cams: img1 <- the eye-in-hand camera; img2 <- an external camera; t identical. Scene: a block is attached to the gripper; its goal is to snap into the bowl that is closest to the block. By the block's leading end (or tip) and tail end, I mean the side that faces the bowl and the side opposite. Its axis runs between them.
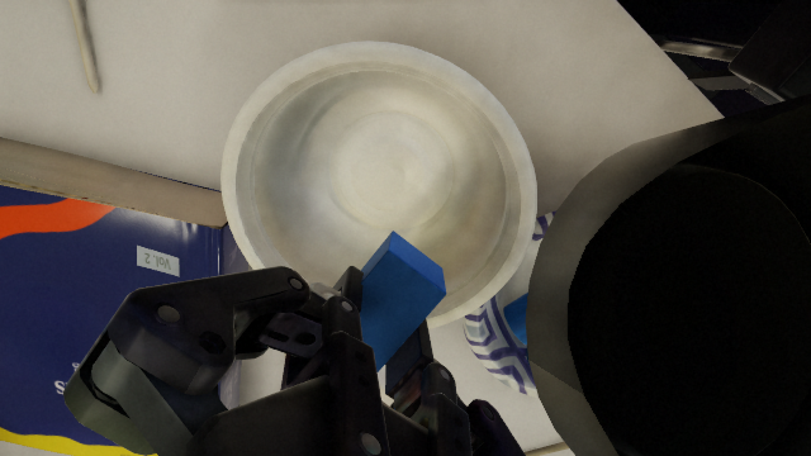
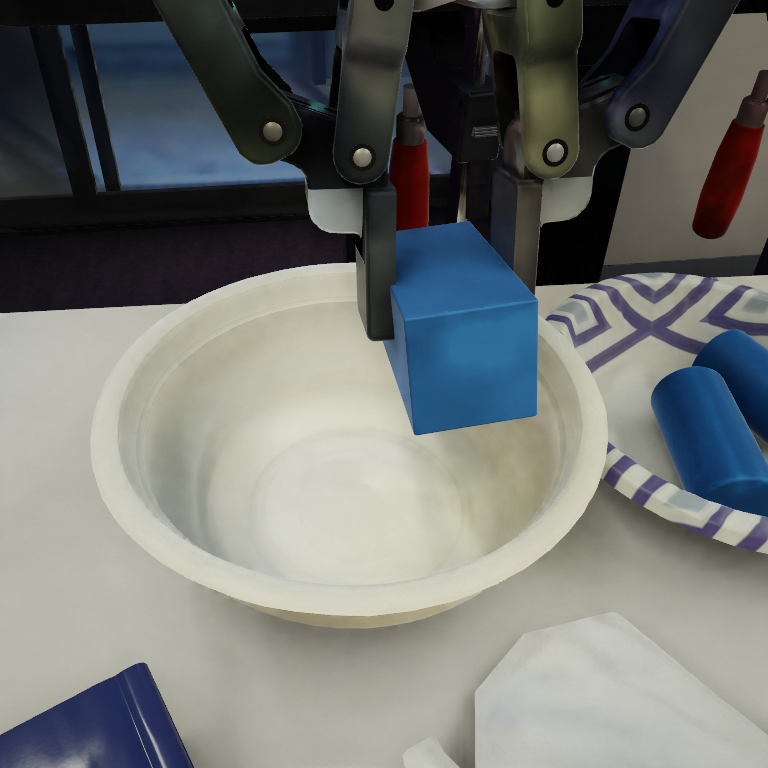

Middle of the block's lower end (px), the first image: (378, 296)
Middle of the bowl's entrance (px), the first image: (374, 212)
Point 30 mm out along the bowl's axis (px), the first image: (364, 240)
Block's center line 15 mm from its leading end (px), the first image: (375, 310)
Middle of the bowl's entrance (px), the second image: (352, 392)
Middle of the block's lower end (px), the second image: (447, 367)
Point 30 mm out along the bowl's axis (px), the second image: (351, 312)
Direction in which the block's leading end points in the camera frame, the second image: [0.10, 0.86, 0.49]
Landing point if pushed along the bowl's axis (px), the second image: (441, 436)
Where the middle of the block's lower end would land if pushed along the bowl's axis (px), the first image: (385, 268)
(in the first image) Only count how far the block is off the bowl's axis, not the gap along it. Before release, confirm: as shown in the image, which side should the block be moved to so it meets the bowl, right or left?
Left
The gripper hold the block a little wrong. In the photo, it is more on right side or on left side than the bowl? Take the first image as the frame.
Right side
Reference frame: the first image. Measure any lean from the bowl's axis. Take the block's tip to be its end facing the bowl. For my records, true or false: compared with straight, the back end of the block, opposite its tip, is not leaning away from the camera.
True
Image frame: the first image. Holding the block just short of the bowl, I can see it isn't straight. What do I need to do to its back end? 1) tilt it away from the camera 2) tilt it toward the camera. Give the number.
1
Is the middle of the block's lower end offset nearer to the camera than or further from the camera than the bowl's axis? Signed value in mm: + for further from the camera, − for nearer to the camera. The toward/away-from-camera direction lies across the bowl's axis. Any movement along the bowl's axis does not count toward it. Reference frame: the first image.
+30
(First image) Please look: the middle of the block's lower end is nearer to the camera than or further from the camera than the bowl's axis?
Further
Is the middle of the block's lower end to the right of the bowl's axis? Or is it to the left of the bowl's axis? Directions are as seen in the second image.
Right
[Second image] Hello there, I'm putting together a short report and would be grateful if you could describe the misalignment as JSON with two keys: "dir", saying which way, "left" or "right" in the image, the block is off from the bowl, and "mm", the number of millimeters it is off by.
{"dir": "right", "mm": 27}
